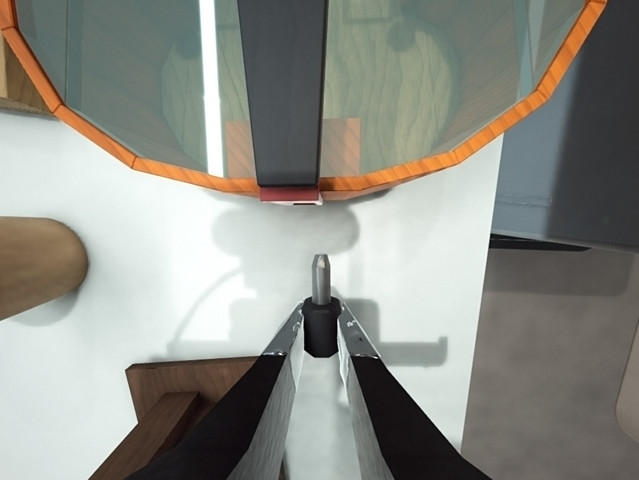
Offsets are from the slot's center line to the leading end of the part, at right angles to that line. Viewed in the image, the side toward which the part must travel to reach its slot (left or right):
Left
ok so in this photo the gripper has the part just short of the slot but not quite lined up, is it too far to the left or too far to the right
too far to the right
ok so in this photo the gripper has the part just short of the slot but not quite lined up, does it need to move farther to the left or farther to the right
farther to the left
